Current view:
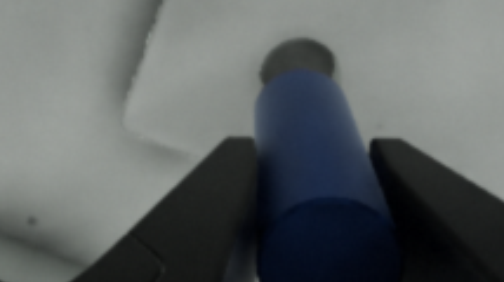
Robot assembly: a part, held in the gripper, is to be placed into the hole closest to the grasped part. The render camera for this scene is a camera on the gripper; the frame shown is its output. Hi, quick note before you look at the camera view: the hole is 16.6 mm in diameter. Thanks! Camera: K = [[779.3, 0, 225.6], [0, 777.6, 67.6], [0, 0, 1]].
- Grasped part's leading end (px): (301, 113)
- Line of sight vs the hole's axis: 12°

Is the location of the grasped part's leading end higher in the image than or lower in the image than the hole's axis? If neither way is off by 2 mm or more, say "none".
none
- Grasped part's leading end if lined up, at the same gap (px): (311, 112)
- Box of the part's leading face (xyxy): [253, 68, 349, 157]
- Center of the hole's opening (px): (300, 78)
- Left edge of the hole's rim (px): (259, 78)

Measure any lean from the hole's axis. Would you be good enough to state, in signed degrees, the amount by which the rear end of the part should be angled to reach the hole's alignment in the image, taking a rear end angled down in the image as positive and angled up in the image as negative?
-5°

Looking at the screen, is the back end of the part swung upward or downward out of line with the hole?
downward
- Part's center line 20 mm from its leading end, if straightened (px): (310, 147)
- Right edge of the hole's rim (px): (341, 79)
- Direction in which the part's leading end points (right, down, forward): [0.03, -0.27, 0.96]
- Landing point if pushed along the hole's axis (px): (292, 79)
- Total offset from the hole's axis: 1.7 mm
